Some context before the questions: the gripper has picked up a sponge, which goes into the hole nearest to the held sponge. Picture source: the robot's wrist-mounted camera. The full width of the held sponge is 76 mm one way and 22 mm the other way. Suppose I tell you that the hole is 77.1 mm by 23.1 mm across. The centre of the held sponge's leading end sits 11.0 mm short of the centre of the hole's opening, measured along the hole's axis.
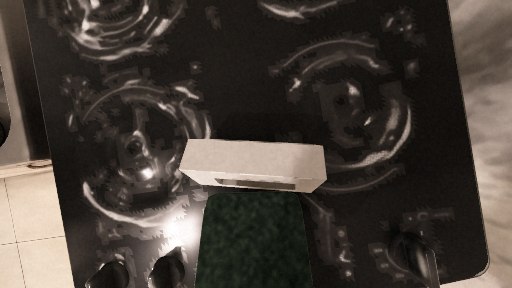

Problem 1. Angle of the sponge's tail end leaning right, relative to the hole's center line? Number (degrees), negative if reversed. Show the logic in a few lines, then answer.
Leading end at (252, 193)
50 mm back along its center line: (253, 265)
If it were straight, that would be at (246, 265)
The difference has a component of 7.4 px right
At about 1.4 px/mm, that's 7.4 / 1.4 = 5.3 mm
Its tail end leans asin(5.3 / 50) = 6° that way, so its leading end points left
Final answer: 6
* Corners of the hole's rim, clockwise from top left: (213, 178), (299, 184), (295, 190), (219, 184)
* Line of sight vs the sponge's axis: 78°
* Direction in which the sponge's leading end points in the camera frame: [-0.02, -0.88, 0.48]
